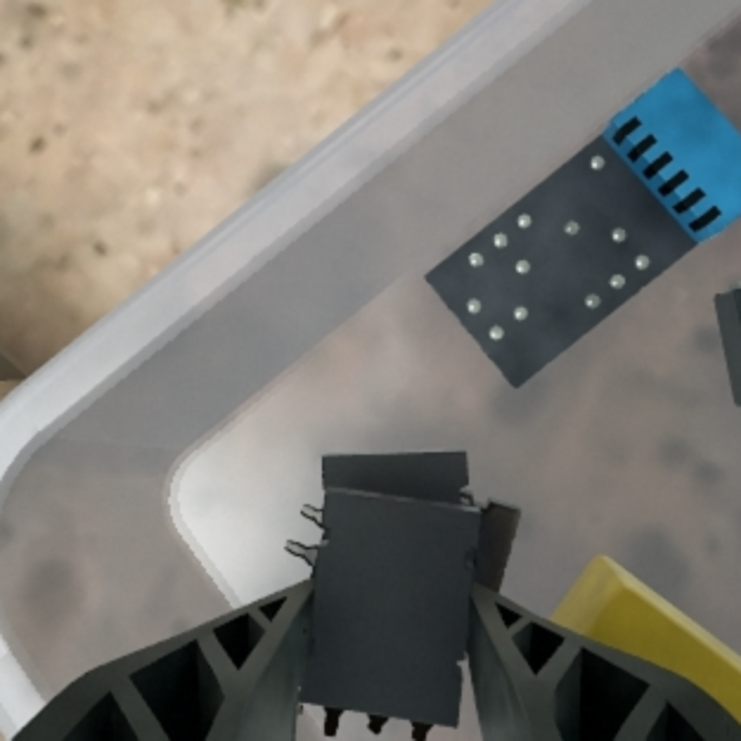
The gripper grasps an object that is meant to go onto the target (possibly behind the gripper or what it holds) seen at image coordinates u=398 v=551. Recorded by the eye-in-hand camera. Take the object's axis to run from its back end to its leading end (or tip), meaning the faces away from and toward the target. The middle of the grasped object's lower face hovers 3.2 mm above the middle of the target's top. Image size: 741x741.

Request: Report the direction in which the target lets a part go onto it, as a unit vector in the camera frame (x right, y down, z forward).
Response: [0.11, 0.11, 0.99]
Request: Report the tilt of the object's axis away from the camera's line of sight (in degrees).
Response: 14
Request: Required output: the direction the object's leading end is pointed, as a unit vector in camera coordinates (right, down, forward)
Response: [0.08, 0.12, 0.99]
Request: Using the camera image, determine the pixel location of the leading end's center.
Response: [391, 597]
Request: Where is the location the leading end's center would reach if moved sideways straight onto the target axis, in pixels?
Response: [397, 556]
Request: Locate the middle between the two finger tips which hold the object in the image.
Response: [390, 596]
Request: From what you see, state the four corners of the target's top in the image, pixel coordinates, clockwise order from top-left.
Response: [320, 455], [467, 450], [479, 652], [328, 653]
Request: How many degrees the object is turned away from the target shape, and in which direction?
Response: 10° clockwise
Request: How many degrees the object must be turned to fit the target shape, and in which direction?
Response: 10° counterclockwise
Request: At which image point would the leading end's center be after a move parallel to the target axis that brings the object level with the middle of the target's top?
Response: [392, 591]
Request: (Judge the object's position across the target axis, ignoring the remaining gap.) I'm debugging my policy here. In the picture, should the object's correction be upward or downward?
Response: Upward
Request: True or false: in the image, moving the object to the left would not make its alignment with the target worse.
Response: False
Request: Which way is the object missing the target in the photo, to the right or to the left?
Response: It's missing it to the left.
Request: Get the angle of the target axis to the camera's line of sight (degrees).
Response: 12
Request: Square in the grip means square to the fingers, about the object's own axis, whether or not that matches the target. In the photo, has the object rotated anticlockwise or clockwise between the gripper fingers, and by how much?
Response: It has rotated 7° clockwise between the fingers.
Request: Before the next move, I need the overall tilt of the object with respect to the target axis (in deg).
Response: 2
